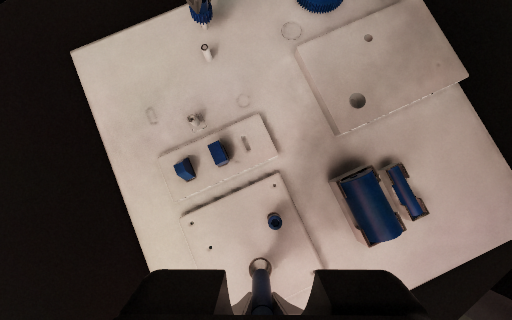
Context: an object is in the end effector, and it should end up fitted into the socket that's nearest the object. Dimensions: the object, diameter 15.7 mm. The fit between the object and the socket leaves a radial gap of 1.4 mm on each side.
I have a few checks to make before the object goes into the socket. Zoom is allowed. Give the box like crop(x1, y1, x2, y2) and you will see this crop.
crop(210, 210, 310, 310)
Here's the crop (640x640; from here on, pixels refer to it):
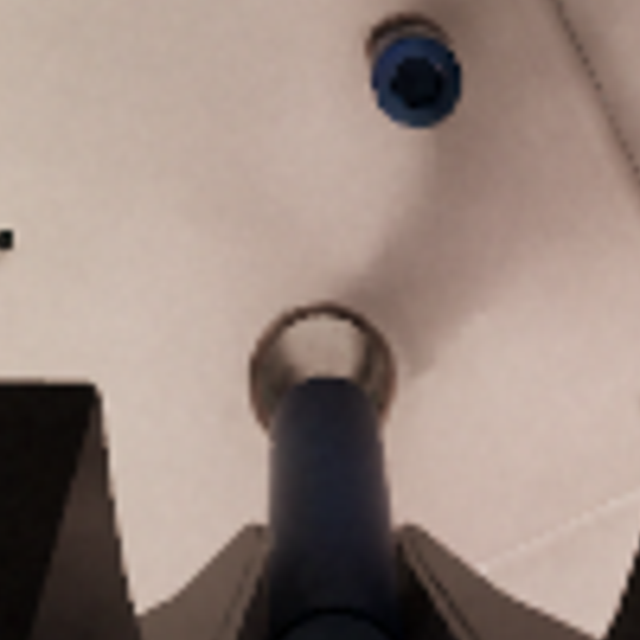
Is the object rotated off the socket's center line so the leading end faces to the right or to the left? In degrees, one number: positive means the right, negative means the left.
0
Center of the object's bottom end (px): [326, 431]
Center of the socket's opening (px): [323, 381]
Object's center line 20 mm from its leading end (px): [329, 517]
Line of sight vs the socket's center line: 24°
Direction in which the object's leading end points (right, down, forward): [0.01, 0.11, 0.99]
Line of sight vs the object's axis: 26°
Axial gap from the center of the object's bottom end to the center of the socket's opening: 10.6 mm
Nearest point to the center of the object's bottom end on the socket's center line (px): [324, 417]
